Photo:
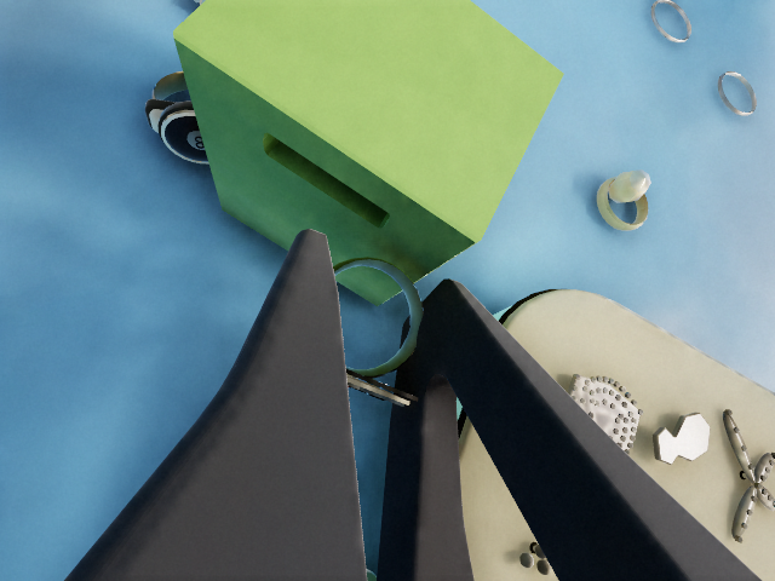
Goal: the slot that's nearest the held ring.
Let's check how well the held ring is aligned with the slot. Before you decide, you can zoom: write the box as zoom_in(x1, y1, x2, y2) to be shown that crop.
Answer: zoom_in(240, 40, 600, 400)
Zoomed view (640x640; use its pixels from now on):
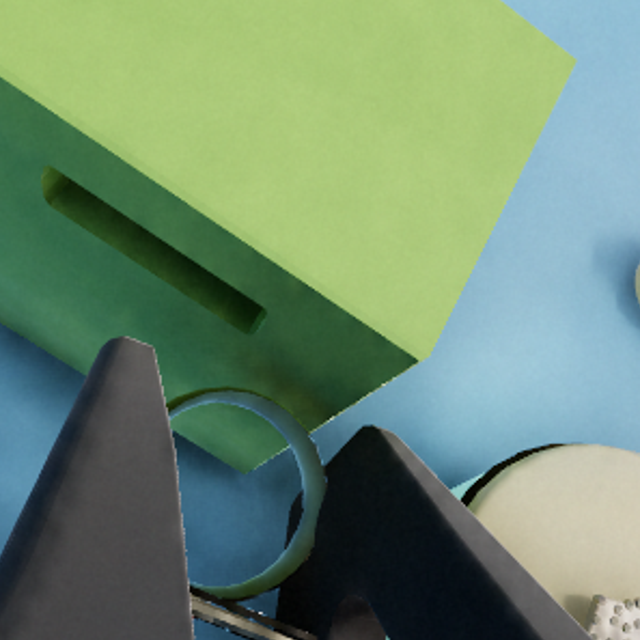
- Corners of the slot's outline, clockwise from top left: (40, 159), (273, 313), (253, 339), (41, 200)
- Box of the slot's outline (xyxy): [40, 159, 273, 339]
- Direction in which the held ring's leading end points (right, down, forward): [0.37, -0.91, 0.22]
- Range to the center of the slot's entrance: 5.8 cm
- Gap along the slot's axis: 1.3 mm
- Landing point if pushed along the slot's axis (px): (271, 386)
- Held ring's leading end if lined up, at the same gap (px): (146, 268)

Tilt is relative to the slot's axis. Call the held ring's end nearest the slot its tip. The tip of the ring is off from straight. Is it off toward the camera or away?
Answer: toward

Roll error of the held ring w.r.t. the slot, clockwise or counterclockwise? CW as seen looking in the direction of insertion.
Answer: Clockwise

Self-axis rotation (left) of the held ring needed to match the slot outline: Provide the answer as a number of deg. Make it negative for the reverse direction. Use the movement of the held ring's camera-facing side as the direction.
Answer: 8

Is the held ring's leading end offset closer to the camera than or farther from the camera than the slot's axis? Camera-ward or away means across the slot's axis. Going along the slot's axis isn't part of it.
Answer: Farther

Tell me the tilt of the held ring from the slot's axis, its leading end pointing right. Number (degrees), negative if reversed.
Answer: -8

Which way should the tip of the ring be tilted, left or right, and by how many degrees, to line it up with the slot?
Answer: Right, 8 degrees

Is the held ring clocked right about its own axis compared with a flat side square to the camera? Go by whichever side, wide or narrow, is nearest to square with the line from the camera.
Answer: Yes

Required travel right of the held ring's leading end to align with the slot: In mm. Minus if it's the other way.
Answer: -14.5

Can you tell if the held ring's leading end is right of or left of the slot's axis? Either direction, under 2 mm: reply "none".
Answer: Right
